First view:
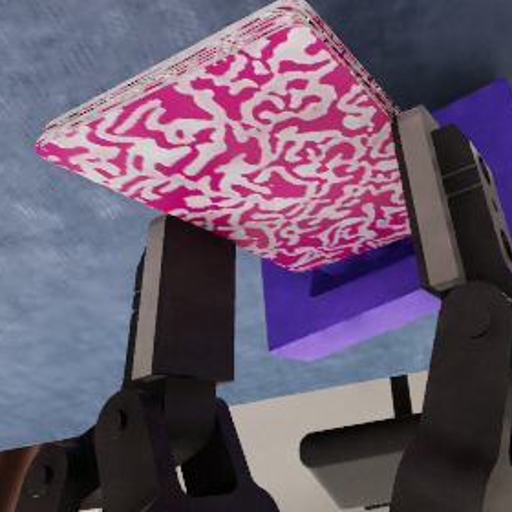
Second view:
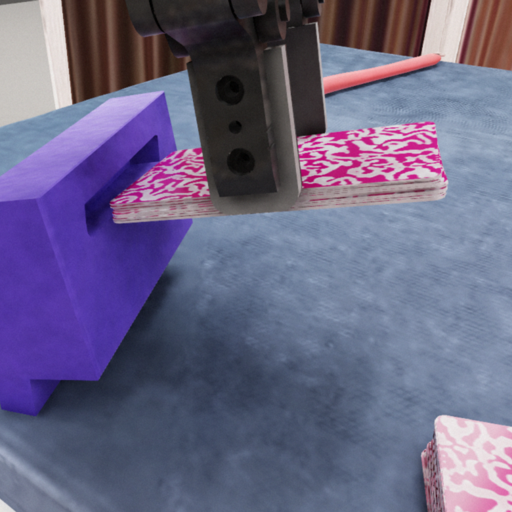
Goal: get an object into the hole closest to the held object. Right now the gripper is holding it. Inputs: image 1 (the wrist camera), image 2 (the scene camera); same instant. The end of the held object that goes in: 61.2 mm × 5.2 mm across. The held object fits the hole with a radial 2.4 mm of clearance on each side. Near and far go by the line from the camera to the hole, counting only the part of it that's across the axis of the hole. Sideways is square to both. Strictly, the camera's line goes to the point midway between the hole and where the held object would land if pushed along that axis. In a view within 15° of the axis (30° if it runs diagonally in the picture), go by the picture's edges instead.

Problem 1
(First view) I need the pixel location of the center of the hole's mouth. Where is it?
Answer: x=397, y=245

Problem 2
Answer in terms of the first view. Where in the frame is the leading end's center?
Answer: x=385, y=237

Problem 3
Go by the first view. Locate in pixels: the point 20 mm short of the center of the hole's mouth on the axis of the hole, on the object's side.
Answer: x=365, y=224

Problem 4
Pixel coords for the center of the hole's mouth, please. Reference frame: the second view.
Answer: x=127, y=179

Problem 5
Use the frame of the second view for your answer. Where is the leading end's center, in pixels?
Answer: x=142, y=182

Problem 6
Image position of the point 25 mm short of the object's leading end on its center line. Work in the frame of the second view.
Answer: x=216, y=175

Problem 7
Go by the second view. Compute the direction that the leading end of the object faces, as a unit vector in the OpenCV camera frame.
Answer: [-0.94, 0.05, 0.34]

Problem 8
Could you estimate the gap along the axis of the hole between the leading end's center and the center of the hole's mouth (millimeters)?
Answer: 4 mm

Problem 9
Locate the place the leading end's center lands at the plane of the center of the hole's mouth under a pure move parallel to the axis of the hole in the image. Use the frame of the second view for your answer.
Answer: x=131, y=183

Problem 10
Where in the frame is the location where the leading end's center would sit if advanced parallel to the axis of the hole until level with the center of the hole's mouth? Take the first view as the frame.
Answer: x=391, y=241

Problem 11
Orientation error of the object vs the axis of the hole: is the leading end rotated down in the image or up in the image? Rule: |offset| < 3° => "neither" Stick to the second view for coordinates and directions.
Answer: neither

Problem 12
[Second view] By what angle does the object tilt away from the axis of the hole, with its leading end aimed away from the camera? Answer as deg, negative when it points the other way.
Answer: +1

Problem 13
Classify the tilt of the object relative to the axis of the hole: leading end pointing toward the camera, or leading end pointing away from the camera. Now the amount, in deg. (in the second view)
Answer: Away, 1°

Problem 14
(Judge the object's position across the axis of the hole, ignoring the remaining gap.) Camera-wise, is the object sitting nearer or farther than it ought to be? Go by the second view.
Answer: farther

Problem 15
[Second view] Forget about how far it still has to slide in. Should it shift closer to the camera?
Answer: Yes

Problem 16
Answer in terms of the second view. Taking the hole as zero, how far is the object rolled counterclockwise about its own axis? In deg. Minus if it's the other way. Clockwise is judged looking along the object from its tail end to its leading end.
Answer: -4

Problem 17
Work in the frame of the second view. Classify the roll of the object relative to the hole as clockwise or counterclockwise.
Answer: Clockwise
